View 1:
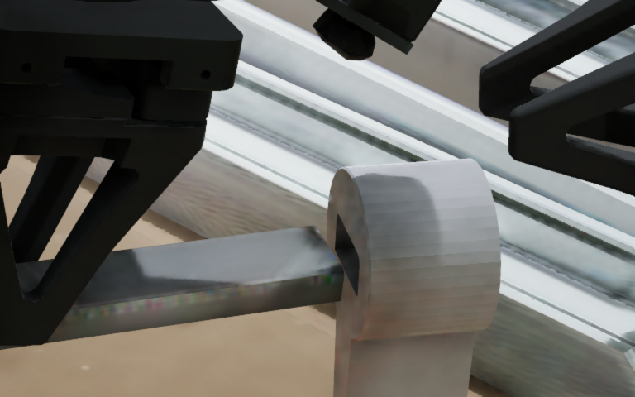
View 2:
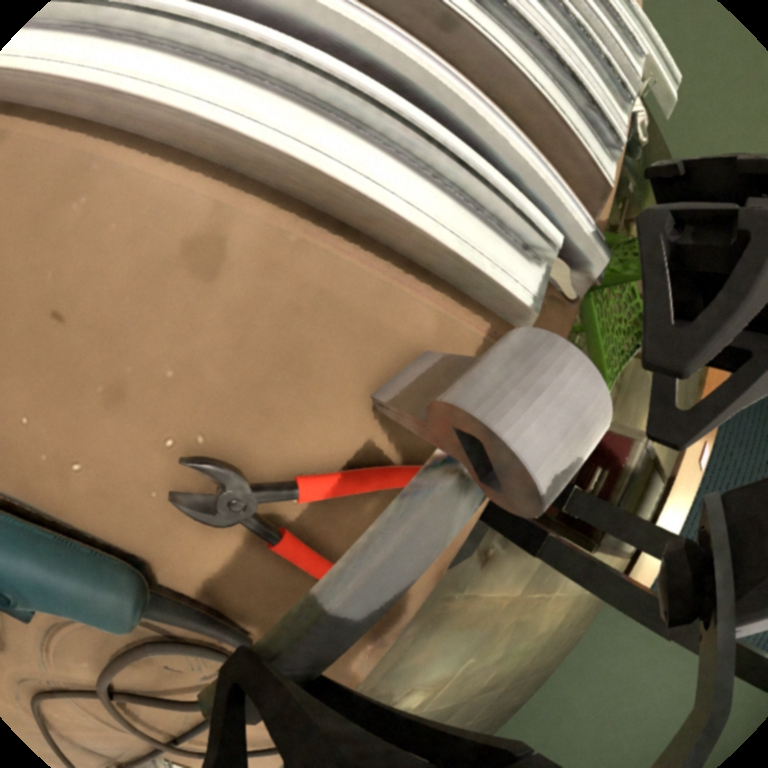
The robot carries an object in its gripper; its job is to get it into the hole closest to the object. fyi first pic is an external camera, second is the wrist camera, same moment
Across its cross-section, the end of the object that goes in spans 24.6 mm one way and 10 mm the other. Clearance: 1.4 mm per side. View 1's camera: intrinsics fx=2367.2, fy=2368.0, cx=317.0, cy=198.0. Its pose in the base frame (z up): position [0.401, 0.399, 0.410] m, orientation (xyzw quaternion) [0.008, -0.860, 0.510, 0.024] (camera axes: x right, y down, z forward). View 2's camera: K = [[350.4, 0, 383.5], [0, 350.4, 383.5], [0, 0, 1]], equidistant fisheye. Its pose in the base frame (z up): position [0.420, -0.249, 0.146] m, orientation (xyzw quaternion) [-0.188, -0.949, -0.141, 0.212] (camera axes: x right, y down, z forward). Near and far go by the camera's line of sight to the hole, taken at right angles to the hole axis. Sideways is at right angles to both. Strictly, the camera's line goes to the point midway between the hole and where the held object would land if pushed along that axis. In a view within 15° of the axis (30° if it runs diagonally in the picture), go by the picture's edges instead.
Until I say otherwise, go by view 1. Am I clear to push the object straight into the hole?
Not yet. Tilt the object's rear end 3 degrees up in the image and 9 degrees away from the camera, pivoting on its leading end. Twist it 6 degrees counterclockwise, as seen from its rear end. Shift the object 2 mm up in the image. Then push it straight in.
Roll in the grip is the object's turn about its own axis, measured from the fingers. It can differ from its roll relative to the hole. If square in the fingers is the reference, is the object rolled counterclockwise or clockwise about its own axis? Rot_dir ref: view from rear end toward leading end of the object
clockwise
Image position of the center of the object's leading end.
(327,261)
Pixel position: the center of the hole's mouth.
(347,253)
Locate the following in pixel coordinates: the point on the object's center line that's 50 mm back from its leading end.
(160,283)
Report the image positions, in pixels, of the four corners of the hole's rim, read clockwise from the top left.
(337,210), (360,258), (357,297), (334,249)
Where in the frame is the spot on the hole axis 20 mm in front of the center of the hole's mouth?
(278,259)
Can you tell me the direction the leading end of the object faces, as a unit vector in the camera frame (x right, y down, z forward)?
[0.92, -0.11, 0.37]
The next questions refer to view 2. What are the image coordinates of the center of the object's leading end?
(465,475)
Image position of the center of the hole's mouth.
(480,463)
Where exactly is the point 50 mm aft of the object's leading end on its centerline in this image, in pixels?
(356,597)
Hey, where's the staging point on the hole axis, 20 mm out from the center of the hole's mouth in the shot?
(433,508)
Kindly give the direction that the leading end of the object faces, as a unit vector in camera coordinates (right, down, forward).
[0.66, -0.72, 0.22]
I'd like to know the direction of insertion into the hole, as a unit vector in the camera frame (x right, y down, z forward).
[0.75, -0.60, 0.26]
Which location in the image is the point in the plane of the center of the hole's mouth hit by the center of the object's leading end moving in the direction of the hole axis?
(477,462)
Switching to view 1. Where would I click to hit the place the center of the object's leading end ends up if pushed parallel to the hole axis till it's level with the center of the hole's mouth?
(347,259)
